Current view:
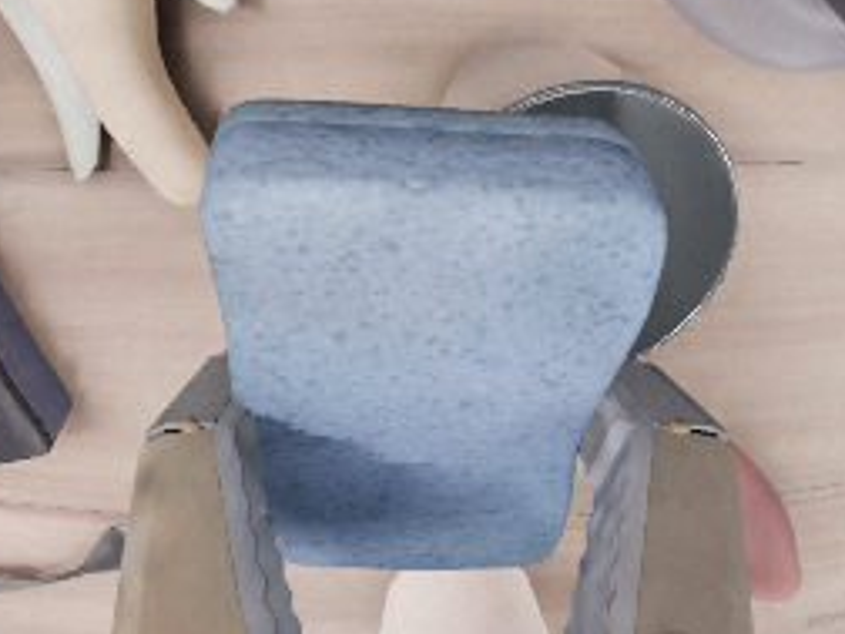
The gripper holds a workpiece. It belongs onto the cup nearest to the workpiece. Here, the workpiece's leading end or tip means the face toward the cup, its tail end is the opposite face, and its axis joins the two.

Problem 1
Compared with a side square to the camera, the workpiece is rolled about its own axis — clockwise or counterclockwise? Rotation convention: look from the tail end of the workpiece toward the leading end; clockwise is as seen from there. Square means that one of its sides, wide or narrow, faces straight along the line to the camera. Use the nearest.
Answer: clockwise

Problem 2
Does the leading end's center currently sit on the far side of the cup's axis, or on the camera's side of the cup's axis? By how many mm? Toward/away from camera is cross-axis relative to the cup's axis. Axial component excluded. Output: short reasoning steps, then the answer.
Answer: Leading end at (420, 355), cup at (589, 242)
Gap along the axis ≈ 16.3 mm
Pushed straight on, it lands at (417, 308)
Its miss has a component of 19.6 px away from the camera
Scale that way ≈ 4.28 px/mm
Offset = 19.6 / 4.28 = 4.6 mm
Answer: far side, 4.6 mm

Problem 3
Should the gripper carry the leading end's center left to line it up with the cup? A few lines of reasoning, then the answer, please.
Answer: Leading end at (420, 355), cup at (589, 242)
Gap along the axis ≈ 16.3 mm
Pushed straight on, it lands at (417, 308)
Its miss has a component of 183.9 px left
Scale that way ≈ 4.99 px/mm
Offset = 183.9 / 4.99 = 36.9 mm
Answer: no

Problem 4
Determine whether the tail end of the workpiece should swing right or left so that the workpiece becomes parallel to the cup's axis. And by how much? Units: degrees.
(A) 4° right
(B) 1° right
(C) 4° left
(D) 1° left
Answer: A

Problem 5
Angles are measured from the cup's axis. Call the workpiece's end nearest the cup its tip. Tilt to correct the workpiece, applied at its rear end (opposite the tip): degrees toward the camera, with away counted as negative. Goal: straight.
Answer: 14°

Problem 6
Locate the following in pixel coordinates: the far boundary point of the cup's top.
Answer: (612, 370)

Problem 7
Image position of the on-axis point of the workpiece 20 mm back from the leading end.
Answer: (423, 446)

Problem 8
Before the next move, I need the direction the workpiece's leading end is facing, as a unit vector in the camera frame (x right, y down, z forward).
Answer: [0.01, -0.65, 0.76]

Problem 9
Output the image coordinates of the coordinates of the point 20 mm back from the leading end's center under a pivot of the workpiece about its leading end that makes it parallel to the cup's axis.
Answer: (425, 426)
